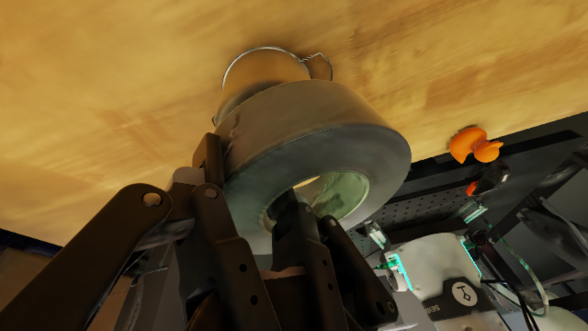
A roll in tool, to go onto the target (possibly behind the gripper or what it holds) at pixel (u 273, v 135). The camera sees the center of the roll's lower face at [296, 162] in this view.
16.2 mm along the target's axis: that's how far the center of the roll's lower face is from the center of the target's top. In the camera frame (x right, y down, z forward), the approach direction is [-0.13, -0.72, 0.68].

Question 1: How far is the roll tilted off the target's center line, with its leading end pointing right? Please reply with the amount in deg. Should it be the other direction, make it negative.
-10
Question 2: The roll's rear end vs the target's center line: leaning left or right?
Right
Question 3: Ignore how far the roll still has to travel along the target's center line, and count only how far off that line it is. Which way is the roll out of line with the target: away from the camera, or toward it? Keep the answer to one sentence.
It is out of line away from the camera.
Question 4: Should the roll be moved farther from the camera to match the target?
No
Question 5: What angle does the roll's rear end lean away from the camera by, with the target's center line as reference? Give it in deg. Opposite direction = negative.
3
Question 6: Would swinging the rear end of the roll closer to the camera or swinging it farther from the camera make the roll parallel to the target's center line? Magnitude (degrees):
Closer, 3°
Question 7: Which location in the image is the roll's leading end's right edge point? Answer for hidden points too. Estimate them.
[371, 140]
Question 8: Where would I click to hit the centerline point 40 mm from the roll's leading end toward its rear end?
[313, 201]
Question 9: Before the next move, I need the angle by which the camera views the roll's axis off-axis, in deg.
50°
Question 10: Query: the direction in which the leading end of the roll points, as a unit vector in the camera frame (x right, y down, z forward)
[-0.30, -0.71, 0.63]
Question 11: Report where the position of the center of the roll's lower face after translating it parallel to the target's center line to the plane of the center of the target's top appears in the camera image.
[293, 149]
